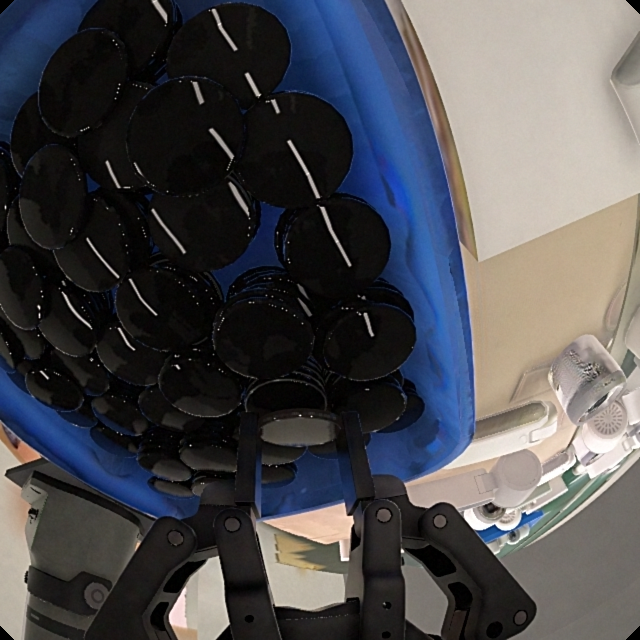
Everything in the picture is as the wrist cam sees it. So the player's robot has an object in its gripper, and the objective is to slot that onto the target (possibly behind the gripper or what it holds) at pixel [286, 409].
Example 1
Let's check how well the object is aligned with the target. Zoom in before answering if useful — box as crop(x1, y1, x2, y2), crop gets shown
crop(230, 330, 380, 480)
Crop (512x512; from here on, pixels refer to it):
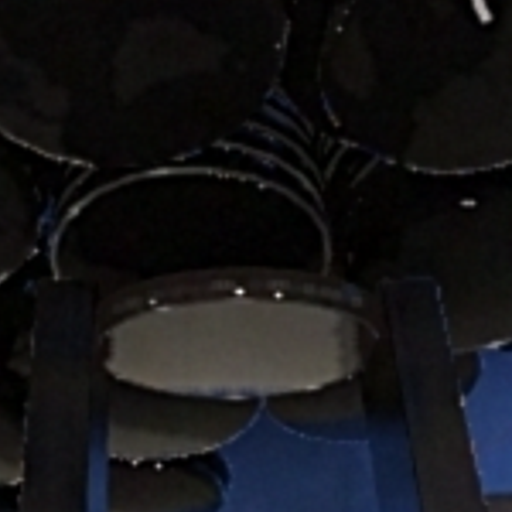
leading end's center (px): [237, 329]
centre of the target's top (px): [191, 272]
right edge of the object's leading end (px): [388, 323]
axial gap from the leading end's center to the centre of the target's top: 9.5 mm
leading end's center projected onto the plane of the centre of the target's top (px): [233, 268]
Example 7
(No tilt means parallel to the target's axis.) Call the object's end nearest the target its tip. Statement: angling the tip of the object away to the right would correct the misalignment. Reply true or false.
false
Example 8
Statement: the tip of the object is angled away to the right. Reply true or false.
true
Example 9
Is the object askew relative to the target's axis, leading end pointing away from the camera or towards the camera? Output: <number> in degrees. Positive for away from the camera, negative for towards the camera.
-13
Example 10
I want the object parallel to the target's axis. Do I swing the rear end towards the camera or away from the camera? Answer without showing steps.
towards
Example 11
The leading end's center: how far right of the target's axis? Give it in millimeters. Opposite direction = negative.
+5.3
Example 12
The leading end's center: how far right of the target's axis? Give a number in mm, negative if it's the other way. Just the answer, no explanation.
+5.3
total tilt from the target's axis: 13 degrees
